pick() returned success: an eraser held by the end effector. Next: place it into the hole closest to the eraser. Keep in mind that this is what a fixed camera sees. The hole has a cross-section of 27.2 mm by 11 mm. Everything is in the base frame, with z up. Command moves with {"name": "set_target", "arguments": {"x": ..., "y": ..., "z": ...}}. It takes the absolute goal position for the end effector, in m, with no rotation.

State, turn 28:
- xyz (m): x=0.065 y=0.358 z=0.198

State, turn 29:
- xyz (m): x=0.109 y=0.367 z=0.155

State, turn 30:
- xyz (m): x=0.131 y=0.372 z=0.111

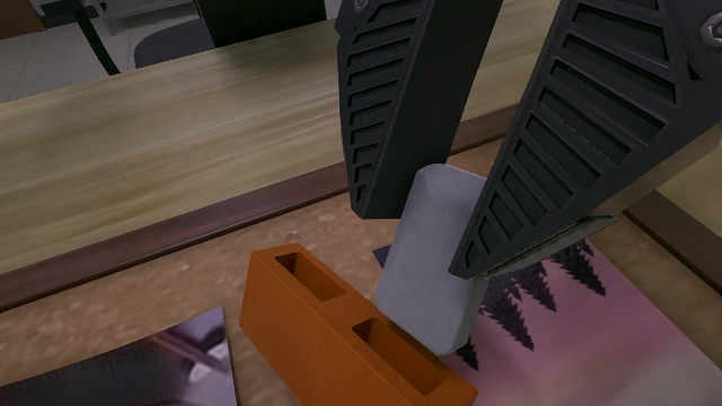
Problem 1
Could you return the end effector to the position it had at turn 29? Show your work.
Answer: Now at x=0.131 y=0.372 z=0.111
Move by x=-0.022 y=-0.005 z=0.044
x: 0.131 - 0.022 = 0.109
y: 0.372 - 0.005 = 0.367
z: 0.111 + 0.044 = 0.155
Final answer: {"name": "set_target", "arguments": {"x": 0.109, "y": 0.367, "z": 0.155}}
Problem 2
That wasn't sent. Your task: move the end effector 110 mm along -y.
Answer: {"name": "set_target", "arguments": {"x": 0.131, "y": 0.262, "z": 0.111}}
